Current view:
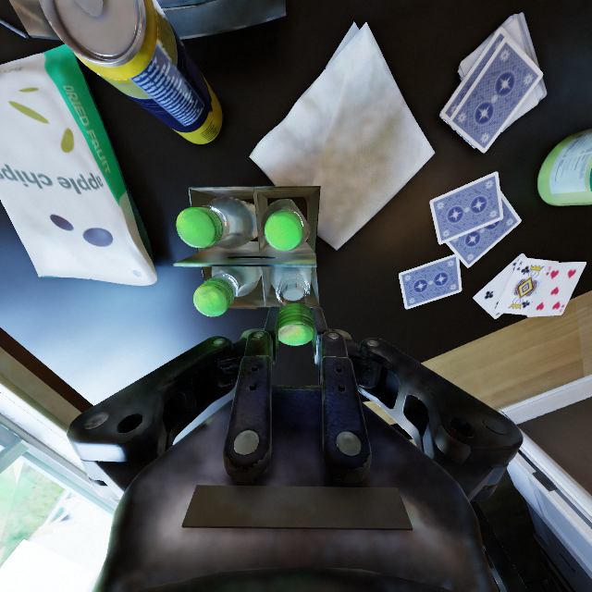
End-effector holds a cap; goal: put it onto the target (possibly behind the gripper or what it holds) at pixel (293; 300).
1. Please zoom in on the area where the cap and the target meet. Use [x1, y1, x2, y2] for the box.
[240, 260, 340, 360]
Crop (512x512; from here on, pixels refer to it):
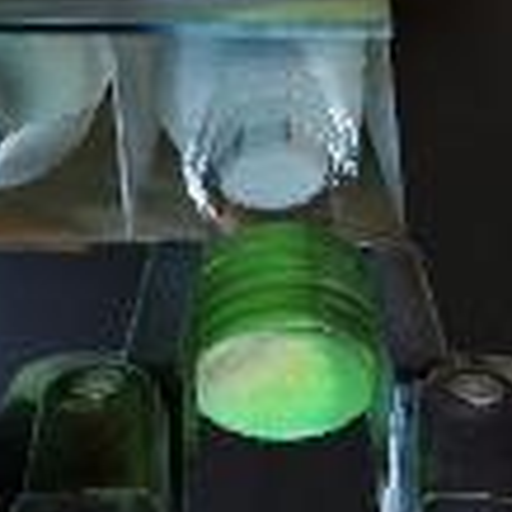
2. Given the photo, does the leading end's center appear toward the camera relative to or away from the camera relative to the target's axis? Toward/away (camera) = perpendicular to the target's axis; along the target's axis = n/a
Away
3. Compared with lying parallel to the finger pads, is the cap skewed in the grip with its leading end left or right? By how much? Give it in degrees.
1.9 degrees left
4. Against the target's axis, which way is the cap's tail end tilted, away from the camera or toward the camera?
Away
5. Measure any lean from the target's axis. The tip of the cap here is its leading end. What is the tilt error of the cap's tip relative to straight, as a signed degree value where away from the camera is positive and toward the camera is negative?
-24.4°
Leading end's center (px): (281, 283)
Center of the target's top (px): (272, 207)
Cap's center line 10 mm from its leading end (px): (283, 341)
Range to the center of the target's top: 15.9 cm
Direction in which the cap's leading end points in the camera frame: [-0.03, -0.71, 0.71]
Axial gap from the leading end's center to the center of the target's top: 8 mm
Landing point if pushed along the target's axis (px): (280, 260)
